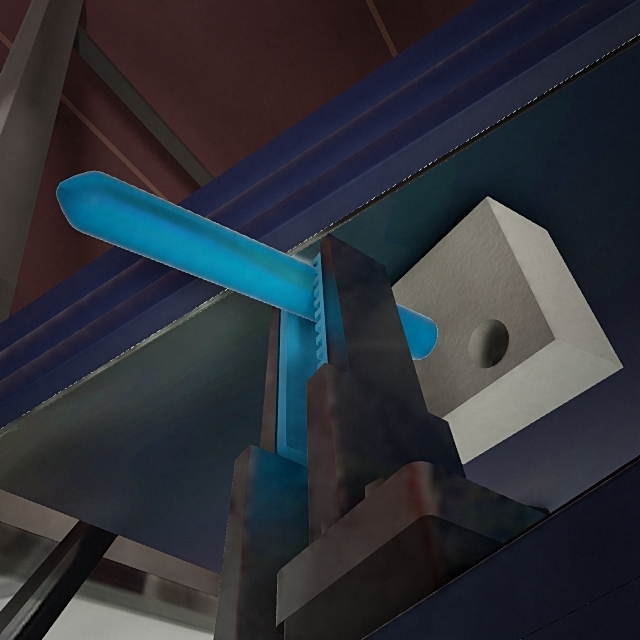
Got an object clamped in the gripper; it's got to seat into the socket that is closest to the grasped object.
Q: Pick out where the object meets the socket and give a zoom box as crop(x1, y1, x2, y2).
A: crop(390, 250, 560, 420)
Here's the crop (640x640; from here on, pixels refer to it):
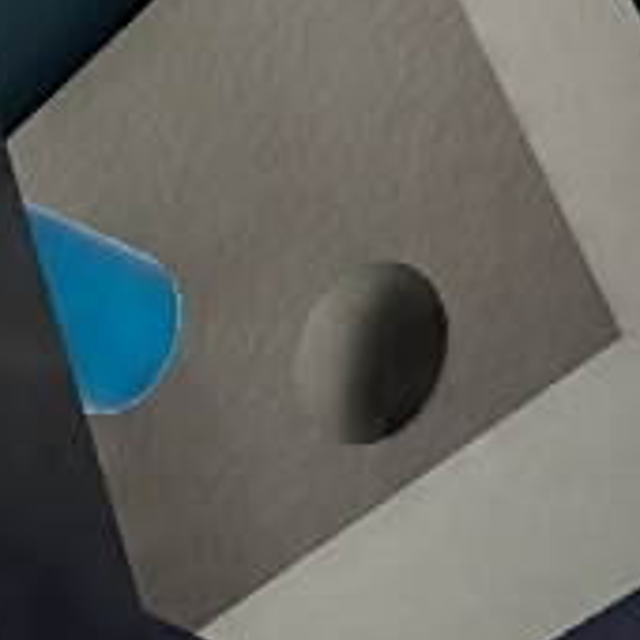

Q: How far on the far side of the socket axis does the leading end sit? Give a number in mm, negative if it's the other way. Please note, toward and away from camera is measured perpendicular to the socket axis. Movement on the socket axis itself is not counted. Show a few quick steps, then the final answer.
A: Leading end at (119, 334), socket at (368, 352)
Gap along the axis ≈ 21.2 mm
Pushed straight in, it lands at (319, 406)
Its miss has a component of 26.8 px to the far side
Scale that way ≈ 9.91 px/mm
Offset = 26.8 / 9.91 = 2.7 mm
Answer: 2.7

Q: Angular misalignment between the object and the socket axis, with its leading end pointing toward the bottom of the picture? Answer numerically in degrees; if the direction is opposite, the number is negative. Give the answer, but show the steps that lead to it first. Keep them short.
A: Leading end at (119, 334)
10 mm back along its center line: (18, 293)
If it were straight, that would be at (15, 297)
The difference has a component of 5.7 px toward the top of the picture
At about 14.46 px/mm, that's 5.7 / 14.46 = 0.4 mm
Its rear end leans asin(0.4 / 10) = 2° that way, so its leading end points toward the bottom of the picture
Answer: 2
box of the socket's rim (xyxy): [295, 260, 447, 445]
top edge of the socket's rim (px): (403, 262)
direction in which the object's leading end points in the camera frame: [0.79, 0.31, 0.53]
